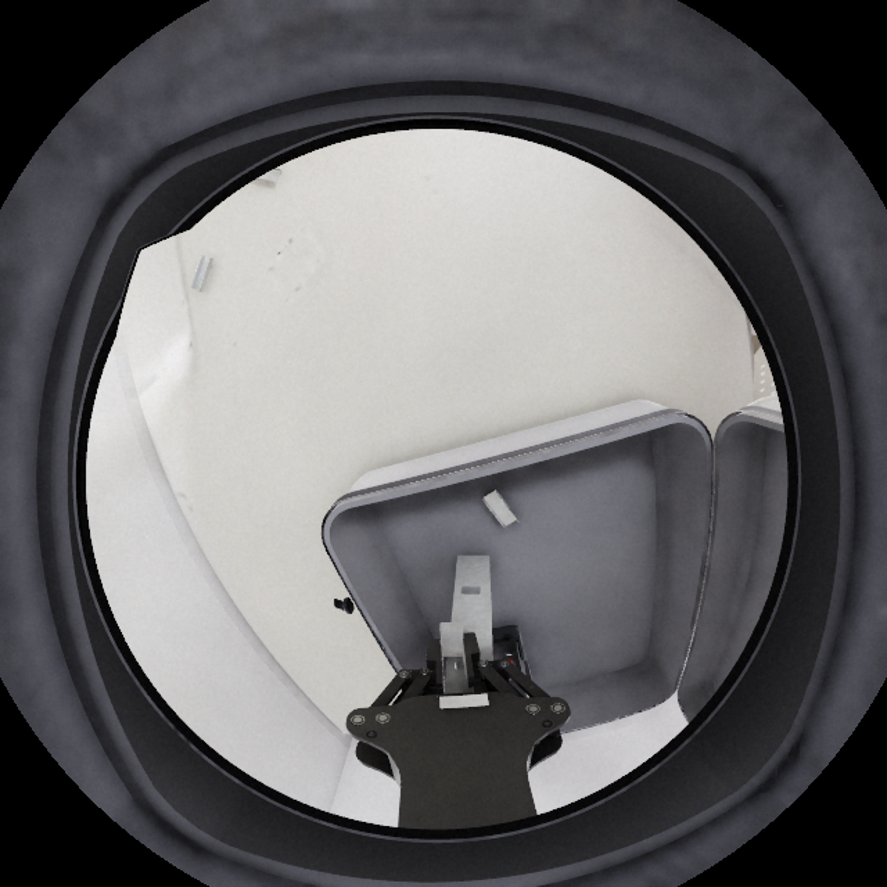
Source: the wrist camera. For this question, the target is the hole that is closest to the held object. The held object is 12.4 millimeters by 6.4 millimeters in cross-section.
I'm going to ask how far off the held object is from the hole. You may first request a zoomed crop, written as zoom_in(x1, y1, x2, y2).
zoom_in(390, 570, 530, 710)
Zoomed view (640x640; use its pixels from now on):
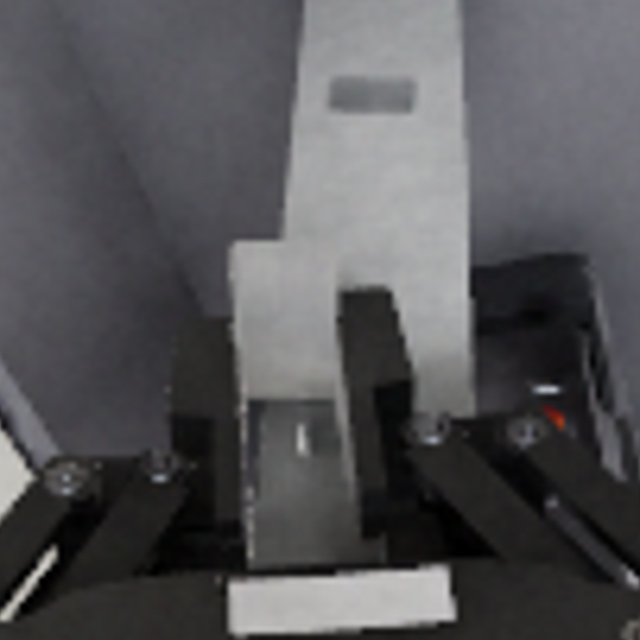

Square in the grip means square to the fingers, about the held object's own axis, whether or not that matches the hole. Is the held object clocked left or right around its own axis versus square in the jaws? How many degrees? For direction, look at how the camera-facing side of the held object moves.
5° left
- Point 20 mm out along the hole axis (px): (357, 337)
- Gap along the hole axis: 1.8 mm
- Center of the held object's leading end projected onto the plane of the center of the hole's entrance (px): (290, 421)
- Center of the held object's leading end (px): (290, 414)
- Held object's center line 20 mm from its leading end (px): (285, 321)
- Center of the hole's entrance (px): (357, 429)
